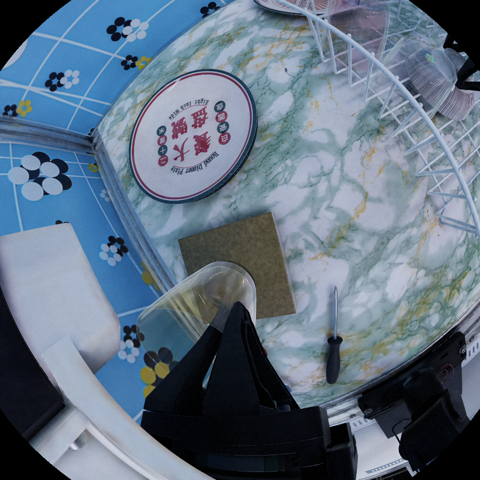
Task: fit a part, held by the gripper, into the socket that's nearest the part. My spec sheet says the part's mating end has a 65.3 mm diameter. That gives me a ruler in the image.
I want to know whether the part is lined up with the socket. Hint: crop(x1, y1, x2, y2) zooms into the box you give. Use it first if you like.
crop(140, 200, 300, 360)
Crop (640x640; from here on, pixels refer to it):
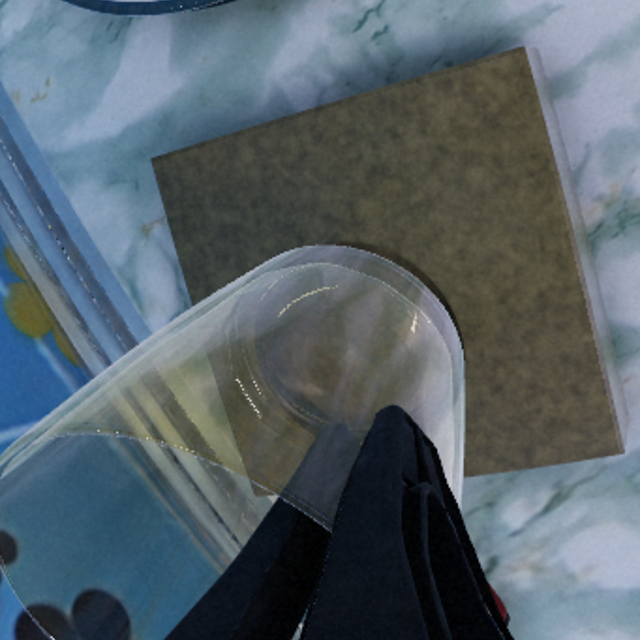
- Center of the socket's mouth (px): [354, 351]
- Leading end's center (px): [345, 352]
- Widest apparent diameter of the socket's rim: 223 px
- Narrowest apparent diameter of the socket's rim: 195 px
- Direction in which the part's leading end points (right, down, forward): [0.22, -0.30, 0.93]
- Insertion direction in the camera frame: [0.30, -0.11, 0.95]
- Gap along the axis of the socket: 31.2 mm
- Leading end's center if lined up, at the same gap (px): [312, 389]
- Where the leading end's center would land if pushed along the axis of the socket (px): [384, 317]
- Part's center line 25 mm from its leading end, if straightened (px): [304, 387]
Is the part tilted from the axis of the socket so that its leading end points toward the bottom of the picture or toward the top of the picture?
Up
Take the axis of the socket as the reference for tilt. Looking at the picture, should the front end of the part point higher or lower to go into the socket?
lower
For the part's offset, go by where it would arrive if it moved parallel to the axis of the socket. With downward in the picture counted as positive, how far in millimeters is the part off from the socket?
-11.6 mm
